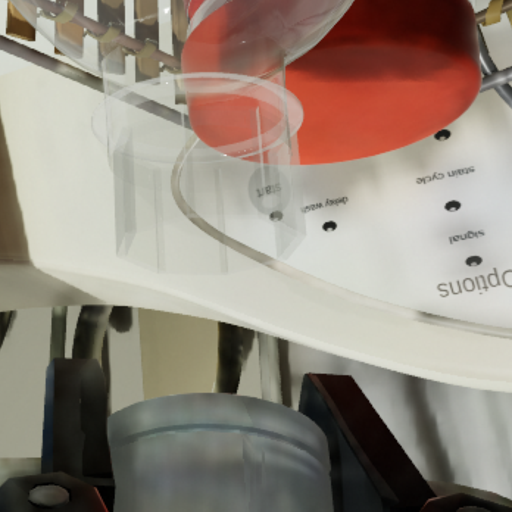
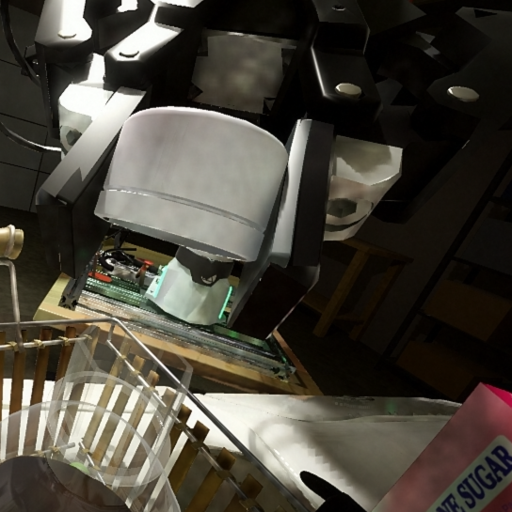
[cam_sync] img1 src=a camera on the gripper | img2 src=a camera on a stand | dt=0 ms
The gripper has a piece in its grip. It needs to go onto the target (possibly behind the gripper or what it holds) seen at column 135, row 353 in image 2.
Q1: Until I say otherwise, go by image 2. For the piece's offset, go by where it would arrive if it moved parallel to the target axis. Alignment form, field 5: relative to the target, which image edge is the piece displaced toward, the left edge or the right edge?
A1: Left edge
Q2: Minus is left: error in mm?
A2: -1 mm
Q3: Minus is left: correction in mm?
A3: 1 mm
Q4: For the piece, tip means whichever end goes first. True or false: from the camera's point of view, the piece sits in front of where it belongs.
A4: True
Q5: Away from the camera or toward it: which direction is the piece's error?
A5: Toward the camera.
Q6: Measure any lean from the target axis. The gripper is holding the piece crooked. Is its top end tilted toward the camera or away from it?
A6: away
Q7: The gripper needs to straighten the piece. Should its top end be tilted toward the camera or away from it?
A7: toward
